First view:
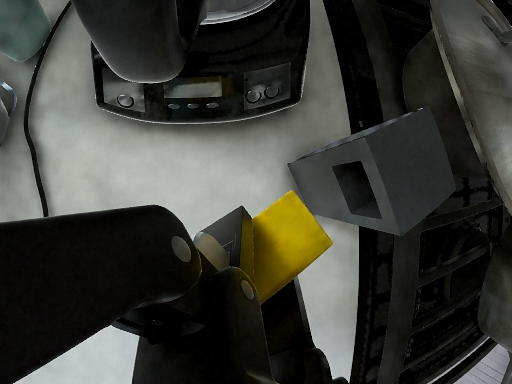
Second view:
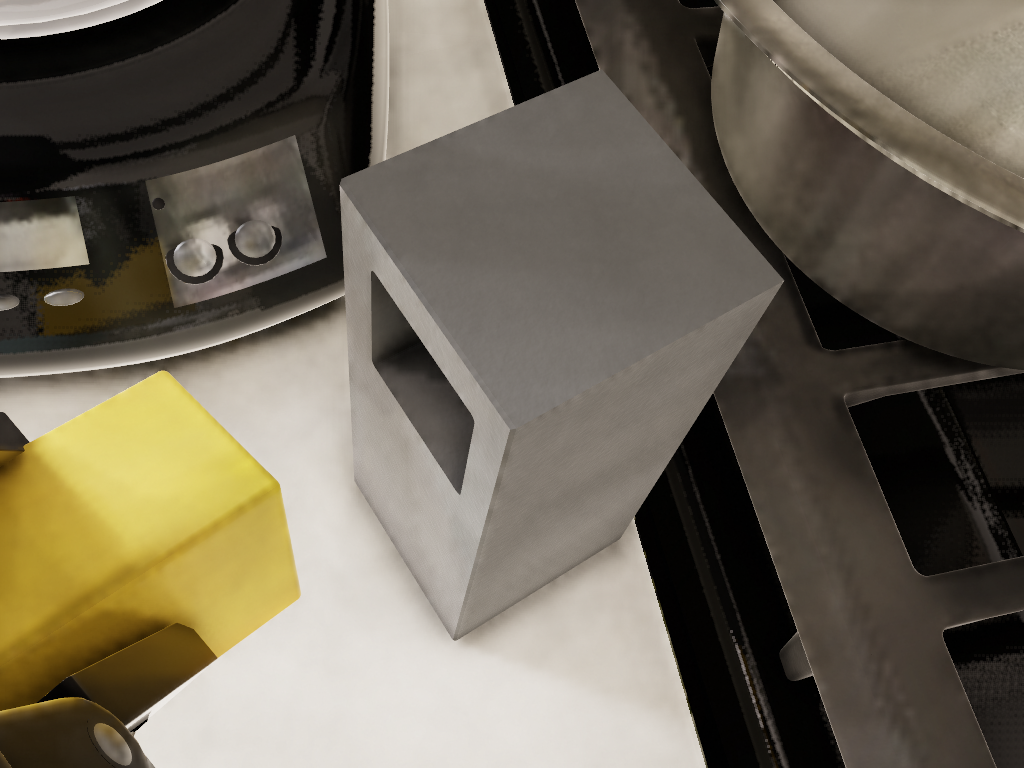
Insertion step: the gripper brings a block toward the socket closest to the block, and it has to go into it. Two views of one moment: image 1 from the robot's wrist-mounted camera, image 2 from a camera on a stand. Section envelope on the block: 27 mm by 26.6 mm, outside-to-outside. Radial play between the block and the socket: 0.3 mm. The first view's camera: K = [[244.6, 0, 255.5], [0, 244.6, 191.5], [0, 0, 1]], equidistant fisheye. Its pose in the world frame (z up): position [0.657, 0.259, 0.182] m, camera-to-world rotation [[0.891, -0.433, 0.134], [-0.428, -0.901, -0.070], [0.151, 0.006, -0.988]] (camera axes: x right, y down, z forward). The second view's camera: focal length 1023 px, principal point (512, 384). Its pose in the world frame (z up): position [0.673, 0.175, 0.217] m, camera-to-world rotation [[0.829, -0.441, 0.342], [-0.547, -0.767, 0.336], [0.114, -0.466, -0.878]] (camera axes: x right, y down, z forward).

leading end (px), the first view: (303, 221)
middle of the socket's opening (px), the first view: (355, 190)
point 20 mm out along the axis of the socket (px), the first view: (320, 210)
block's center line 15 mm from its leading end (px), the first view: (276, 242)
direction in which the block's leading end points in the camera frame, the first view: [0.79, -0.57, 0.25]
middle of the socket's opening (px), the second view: (417, 388)
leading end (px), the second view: (236, 484)
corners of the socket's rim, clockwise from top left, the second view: (371, 267), (475, 419), (460, 497), (371, 362)
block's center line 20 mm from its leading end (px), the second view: (103, 569)
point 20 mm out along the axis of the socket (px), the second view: (295, 451)
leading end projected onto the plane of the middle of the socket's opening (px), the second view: (419, 390)
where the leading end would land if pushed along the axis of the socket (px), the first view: (356, 191)
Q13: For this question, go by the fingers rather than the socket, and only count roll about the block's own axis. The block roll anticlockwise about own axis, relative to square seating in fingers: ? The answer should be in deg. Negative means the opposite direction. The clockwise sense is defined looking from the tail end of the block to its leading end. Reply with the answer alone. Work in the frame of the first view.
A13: 27
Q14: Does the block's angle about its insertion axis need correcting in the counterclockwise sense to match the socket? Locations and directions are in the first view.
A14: No.
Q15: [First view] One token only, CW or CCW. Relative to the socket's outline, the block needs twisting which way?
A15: CW
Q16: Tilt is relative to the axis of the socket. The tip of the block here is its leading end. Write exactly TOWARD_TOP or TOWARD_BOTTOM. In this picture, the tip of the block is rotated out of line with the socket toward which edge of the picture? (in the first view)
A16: TOWARD_TOP
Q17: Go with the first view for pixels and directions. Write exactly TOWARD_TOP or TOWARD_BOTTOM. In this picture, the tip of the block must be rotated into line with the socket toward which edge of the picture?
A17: TOWARD_BOTTOM
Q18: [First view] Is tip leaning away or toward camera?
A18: away
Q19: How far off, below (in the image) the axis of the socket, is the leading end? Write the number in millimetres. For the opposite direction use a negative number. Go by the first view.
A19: 0.5
